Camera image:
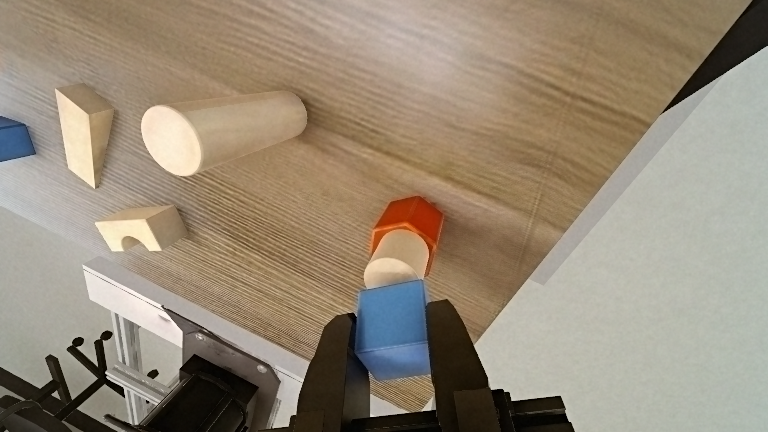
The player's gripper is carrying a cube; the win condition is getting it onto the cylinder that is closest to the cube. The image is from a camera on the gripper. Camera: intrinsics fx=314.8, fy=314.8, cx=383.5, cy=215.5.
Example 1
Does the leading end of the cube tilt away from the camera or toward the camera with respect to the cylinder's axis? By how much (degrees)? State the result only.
toward, 10°
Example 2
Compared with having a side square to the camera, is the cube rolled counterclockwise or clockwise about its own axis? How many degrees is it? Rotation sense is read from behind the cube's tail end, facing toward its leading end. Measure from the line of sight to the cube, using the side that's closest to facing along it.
counterclockwise, 14°
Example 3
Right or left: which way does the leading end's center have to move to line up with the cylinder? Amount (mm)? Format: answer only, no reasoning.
left, 6 mm
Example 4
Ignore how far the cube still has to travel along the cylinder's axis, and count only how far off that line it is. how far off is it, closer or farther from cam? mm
farther, 2 mm
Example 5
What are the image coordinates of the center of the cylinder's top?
(391, 283)
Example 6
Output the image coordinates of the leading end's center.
(398, 301)
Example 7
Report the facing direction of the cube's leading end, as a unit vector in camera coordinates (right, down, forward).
[0.00, -0.65, 0.76]
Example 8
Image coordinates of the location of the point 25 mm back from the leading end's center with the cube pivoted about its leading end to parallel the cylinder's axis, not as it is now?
(383, 343)
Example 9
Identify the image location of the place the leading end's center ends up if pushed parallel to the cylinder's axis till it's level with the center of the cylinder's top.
(401, 290)
